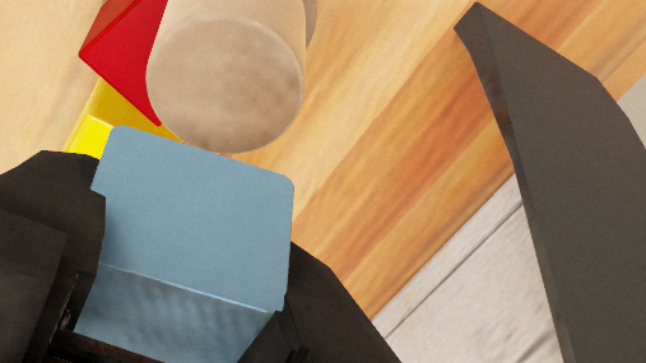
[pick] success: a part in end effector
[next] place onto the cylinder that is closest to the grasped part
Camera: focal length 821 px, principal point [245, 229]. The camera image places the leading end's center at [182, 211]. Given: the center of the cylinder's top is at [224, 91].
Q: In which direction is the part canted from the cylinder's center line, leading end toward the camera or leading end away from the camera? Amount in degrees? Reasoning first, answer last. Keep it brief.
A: Leading end at [182, 211]
20 mm back along its center line: [163, 300]
If it were straight, that would be at [165, 292]
The difference has a component of 9.1 px away from the camera
At about 4.66 px/mm, that's 9.1 / 4.66 = 2.0 mm
Its back end leans asin(2.0 / 20) = 6° that way, so its leading end points toward the camera
=> Toward, 6 degrees

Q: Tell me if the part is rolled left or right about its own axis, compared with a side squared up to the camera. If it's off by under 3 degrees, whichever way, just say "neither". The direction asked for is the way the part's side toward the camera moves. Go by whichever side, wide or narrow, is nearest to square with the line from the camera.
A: Right

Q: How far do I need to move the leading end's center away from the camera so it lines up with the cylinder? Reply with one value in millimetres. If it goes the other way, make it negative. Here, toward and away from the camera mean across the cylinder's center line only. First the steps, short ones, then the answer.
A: Leading end at [182, 211], cylinder at [224, 91]
Gap along the axis ≈ 19.0 mm
Pushed straight on, it lands at [195, 149]
Its miss has a component of 62.7 px away from the camera
Scale that way ≈ 4.64 px/mm
Offset = 62.7 / 4.64 = 13.5 mm
=> -13.5

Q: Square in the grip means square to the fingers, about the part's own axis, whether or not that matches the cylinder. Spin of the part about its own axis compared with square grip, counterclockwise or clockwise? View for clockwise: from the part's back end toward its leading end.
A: Counterclockwise

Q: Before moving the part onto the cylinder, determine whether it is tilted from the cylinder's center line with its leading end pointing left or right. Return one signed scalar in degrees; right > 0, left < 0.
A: 0

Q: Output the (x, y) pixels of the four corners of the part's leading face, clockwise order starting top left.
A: [114, 121], [294, 177], [239, 286], [82, 241]

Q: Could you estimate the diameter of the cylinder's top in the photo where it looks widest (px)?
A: 159 px

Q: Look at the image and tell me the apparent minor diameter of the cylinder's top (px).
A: 139 px

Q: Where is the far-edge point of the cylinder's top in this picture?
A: [211, 155]

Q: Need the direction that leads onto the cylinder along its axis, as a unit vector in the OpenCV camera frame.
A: [0.07, -0.63, 0.77]

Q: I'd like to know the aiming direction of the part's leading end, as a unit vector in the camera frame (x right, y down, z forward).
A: [0.09, -0.70, 0.71]
